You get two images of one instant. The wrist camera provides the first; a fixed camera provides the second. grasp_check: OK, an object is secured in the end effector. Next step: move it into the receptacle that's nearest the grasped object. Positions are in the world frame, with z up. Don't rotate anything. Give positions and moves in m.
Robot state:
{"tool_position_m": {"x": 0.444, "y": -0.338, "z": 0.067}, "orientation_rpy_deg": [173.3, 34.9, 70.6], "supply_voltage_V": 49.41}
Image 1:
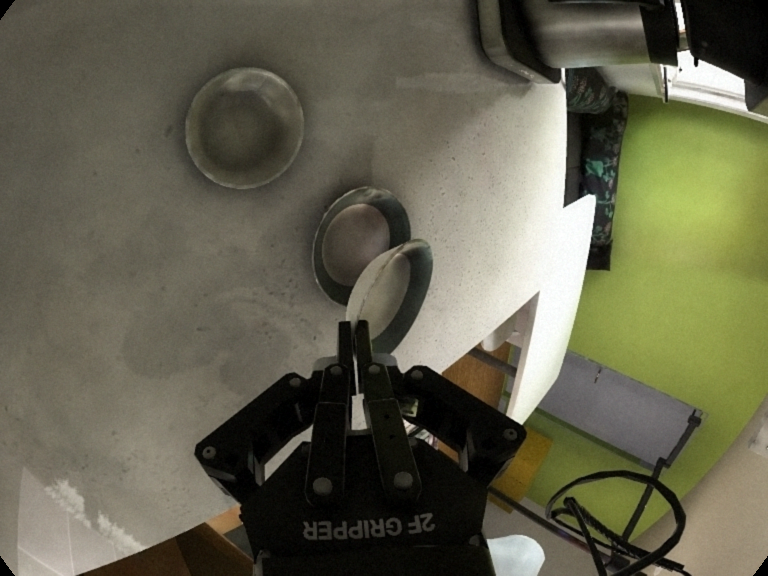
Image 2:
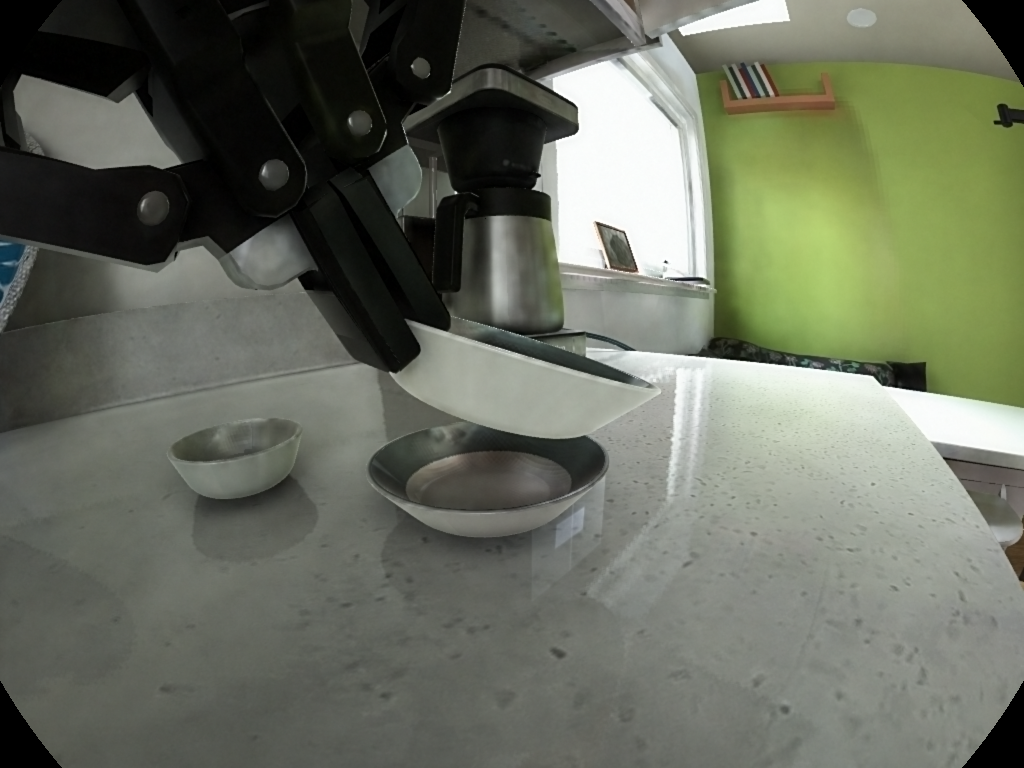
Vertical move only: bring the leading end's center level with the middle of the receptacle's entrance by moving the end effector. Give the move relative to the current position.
{"x": 0.000, "y": 0.000, "z": -0.026}
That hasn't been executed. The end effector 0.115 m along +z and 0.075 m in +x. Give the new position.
{"x": 0.519, "y": -0.338, "z": 0.182}
